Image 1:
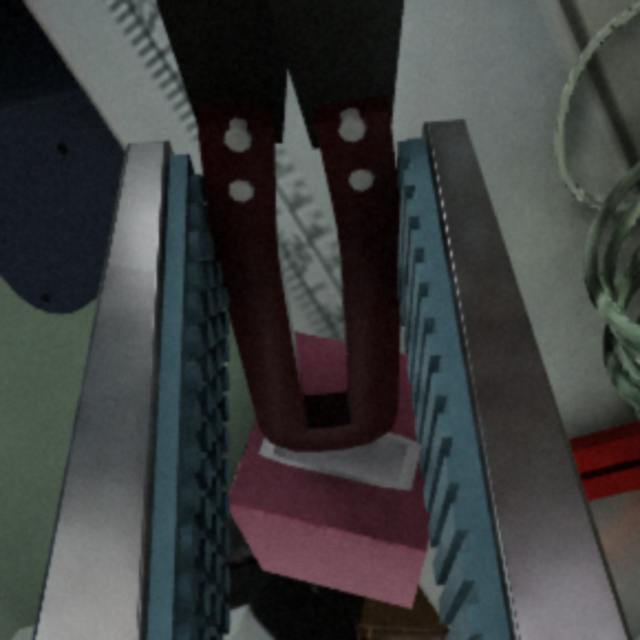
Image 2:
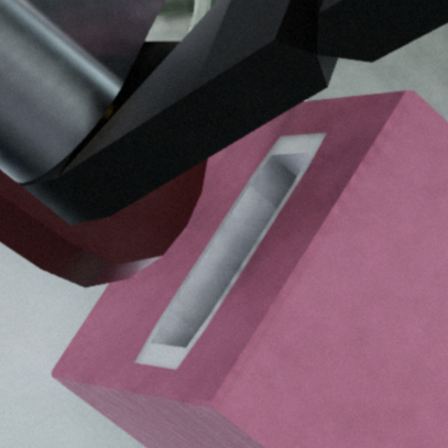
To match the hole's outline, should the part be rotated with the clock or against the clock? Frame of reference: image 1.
with

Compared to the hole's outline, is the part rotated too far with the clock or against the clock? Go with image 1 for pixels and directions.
against

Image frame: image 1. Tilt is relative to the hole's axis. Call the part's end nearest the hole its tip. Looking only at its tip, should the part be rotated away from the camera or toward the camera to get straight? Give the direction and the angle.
Away from the camera, 8°

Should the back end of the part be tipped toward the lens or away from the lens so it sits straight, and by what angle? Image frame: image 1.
Toward the lens, 8°

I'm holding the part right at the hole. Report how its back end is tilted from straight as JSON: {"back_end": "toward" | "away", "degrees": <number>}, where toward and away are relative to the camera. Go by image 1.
{"back_end": "away", "degrees": 8}

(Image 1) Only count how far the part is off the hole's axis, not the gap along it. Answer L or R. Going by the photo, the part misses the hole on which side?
L

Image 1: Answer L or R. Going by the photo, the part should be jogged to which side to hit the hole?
R

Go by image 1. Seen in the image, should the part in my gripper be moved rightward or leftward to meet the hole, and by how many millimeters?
Rightward, 1.5 mm
